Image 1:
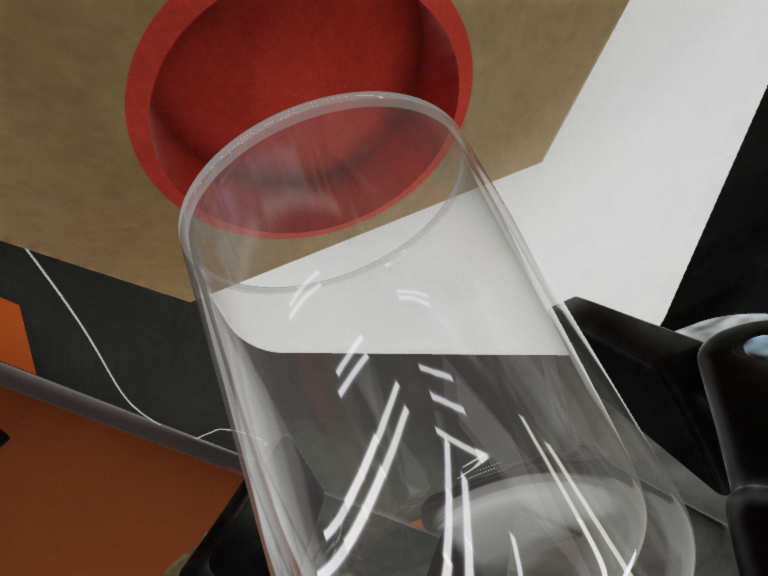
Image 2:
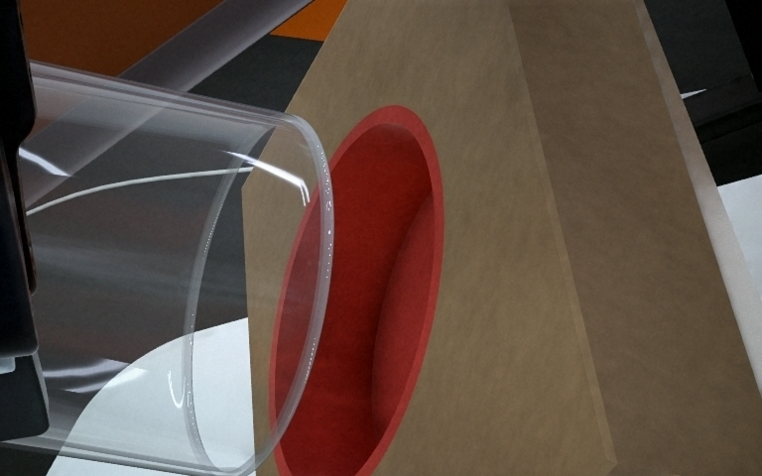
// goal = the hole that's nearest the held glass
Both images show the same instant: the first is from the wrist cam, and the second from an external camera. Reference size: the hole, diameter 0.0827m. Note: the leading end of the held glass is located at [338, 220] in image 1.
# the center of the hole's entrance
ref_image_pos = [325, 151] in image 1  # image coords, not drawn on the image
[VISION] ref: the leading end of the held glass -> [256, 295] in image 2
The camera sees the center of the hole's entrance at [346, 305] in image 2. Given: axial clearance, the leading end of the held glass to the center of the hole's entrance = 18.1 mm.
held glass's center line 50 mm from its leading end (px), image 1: [408, 382]
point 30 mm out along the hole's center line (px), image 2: [218, 277]
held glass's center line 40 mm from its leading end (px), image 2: [79, 264]
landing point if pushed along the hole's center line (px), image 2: [331, 312]
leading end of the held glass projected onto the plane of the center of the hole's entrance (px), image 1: [321, 173]

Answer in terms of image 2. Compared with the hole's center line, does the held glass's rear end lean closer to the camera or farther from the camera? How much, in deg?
closer, 2°

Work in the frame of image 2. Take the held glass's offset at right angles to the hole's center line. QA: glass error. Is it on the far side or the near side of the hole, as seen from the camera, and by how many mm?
Far side, 8.4 mm

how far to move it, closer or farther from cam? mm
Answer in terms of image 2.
closer, 8.4 mm

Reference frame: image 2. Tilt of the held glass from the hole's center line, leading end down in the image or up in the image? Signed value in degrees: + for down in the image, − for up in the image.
-2
